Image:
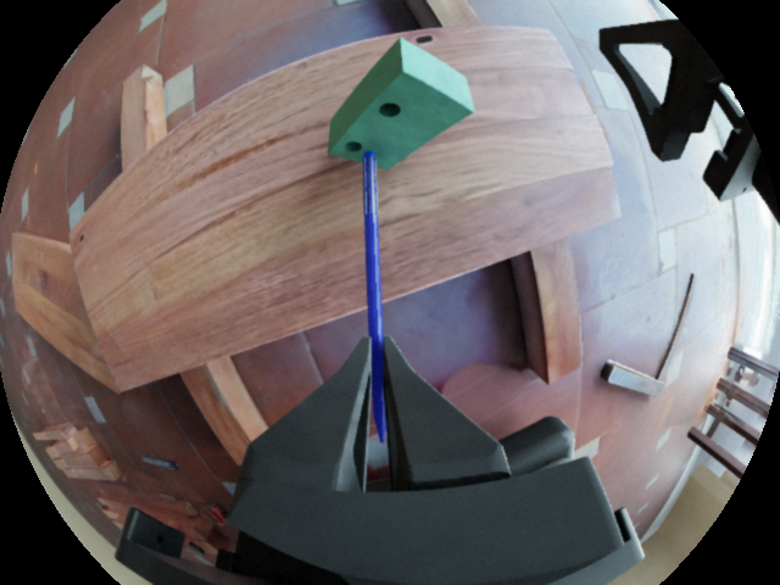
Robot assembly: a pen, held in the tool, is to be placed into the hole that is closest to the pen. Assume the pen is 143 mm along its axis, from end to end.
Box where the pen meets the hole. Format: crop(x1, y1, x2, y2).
crop(320, 100, 450, 230)
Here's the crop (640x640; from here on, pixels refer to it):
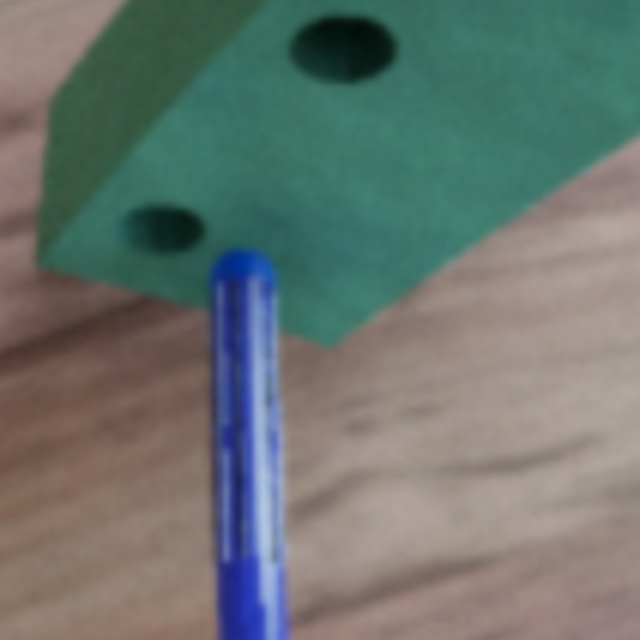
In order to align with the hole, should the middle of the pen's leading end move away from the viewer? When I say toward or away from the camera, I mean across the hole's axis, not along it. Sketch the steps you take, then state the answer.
Leading end at (241, 261), hole at (160, 230)
Gap along the axis ≈ 2.6 mm
Pushed straight in, it lands at (241, 242)
Its miss has a component of 11.7 px away from the viewer
Scale that way ≈ 5.17 px/mm
Offset = 11.7 / 5.17 = 2.3 mm
Answer: no
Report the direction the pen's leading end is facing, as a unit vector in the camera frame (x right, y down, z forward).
[-0.05, -0.99, 0.12]
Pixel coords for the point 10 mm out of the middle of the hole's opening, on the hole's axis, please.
(157, 307)
